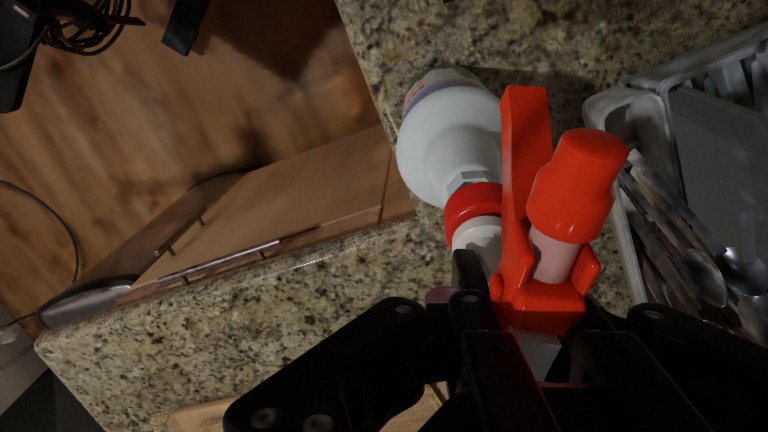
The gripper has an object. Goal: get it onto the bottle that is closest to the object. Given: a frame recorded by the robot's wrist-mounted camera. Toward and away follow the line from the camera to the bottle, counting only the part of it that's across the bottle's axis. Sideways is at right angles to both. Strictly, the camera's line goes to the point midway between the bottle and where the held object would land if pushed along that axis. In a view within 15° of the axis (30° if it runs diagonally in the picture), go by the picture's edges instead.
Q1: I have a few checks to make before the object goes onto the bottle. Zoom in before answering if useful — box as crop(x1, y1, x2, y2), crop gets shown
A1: crop(370, 80, 670, 380)
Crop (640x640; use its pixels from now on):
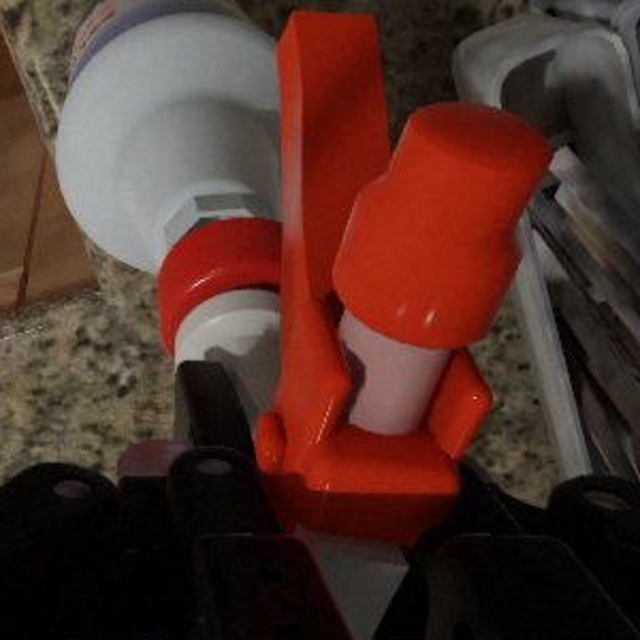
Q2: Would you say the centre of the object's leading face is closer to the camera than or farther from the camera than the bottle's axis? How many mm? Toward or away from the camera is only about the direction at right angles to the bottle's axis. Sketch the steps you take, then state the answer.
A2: Leading end at (238, 283), bottle at (222, 261)
Gap along the axis ≈ 29.6 mm
Pushed straight on, it lands at (221, 230)
Its miss has a component of 30.0 px closer to the camera
Scale that way ≈ 3.94 px/mm
Offset = 30.0 / 3.94 = 7.6 mm
=> 7.6 mm closer
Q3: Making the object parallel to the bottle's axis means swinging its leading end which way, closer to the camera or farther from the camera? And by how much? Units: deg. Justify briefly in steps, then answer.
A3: If it were straight, the object would be seen about 26° from end-on
It's seen about 40° from end-on
Its rear end leans 40 - 26 = 14° farther from the camera, so its leading end points closer to the camera
=> 14 degrees farther
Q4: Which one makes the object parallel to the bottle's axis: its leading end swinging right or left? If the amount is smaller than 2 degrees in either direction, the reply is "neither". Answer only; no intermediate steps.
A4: Left
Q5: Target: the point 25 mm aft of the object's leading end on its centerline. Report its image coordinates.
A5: (253, 369)
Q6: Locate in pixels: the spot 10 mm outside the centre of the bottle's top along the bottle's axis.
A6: (227, 279)
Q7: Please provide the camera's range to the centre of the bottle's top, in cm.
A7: 23.0 cm
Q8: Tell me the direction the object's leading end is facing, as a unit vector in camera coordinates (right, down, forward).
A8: [0.06, -0.64, 0.77]
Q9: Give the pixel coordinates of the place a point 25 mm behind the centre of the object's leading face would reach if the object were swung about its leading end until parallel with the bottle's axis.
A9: (257, 340)
